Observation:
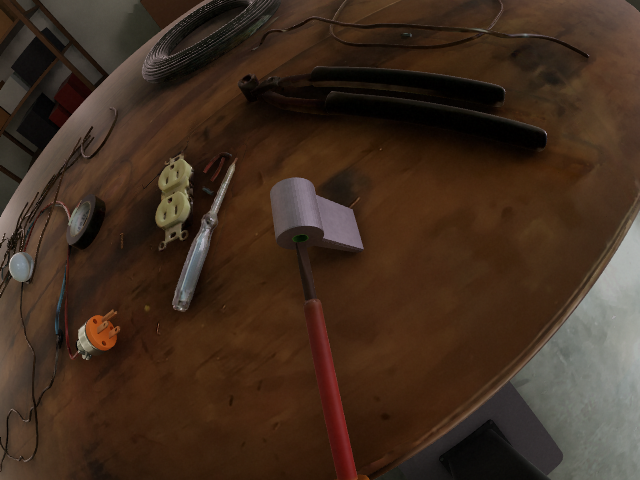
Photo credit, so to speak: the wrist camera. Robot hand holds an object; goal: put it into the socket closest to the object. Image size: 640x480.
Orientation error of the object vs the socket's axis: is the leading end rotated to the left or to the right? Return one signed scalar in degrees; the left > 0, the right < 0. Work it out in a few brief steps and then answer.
Leading end at (300, 243)
50 mm back along its center line: (318, 340)
If it were straight, that would be at (318, 340)
The difference has a component of 0.4 px to the right
At about 2.22 px/mm, that's 0.4 / 2.22 = 0.2 mm
Its tail end leans asin(0.2 / 50) = 0° that way
Final answer: 0
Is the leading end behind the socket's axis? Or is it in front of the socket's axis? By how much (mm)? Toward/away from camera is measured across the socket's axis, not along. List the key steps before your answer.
Leading end at (300, 243), socket at (300, 238)
Gap along the axis ≈ 1.2 mm
Pushed straight in, it lands at (300, 241)
Its miss has a component of 2.7 px away from the viewer
Scale that way ≈ 0.92 px/mm
Offset = 2.7 / 0.92 = 2.9 mm
Final answer: 2.9 mm behind
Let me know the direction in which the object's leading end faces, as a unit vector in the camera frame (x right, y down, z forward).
[-0.19, -0.87, 0.45]
